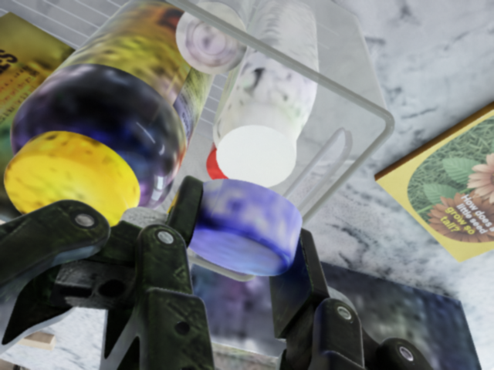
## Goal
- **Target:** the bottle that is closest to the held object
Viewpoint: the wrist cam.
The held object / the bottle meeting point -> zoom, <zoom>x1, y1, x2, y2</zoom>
<zoom>90, 60, 390, 360</zoom>
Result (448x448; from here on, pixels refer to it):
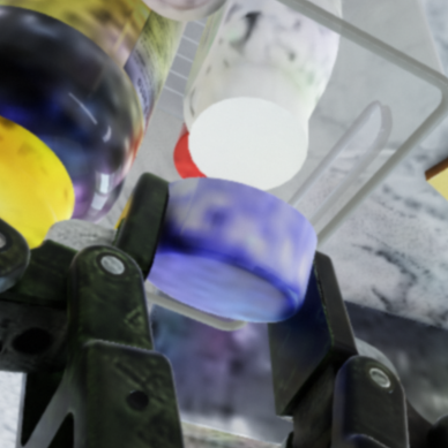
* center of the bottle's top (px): (247, 147)
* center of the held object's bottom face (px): (236, 222)
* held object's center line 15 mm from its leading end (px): (217, 279)
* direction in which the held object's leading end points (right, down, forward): [0.28, -0.83, 0.48]
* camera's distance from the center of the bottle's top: 18.1 cm
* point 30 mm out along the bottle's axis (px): (236, 217)
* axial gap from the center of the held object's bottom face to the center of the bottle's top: 0.0412 m
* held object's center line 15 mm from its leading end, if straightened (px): (228, 270)
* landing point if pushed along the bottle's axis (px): (252, 121)
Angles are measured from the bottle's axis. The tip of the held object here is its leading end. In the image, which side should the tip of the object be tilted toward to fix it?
Left
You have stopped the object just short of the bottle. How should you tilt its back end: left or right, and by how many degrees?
Right, 8.0°
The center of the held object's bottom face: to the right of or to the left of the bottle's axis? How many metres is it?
right, 0.0002 m
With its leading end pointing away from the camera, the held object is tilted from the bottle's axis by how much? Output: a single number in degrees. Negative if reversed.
-19.0
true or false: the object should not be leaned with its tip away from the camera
false
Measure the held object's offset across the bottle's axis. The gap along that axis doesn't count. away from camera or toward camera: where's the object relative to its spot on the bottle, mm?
toward camera, 9.6 mm
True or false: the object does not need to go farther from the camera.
False
